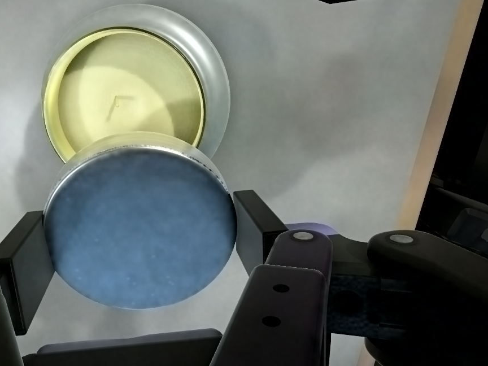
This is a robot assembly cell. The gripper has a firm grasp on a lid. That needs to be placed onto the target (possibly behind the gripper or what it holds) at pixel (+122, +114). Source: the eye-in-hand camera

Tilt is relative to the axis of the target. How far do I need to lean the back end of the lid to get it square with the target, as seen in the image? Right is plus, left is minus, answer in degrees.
-9°
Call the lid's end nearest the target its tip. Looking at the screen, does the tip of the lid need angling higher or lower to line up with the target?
Lower
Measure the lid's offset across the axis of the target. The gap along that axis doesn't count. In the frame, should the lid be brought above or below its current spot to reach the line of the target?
Above
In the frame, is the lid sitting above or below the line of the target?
Below
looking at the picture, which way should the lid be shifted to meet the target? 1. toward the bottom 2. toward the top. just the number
2
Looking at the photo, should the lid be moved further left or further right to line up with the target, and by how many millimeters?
Further left, 8 mm
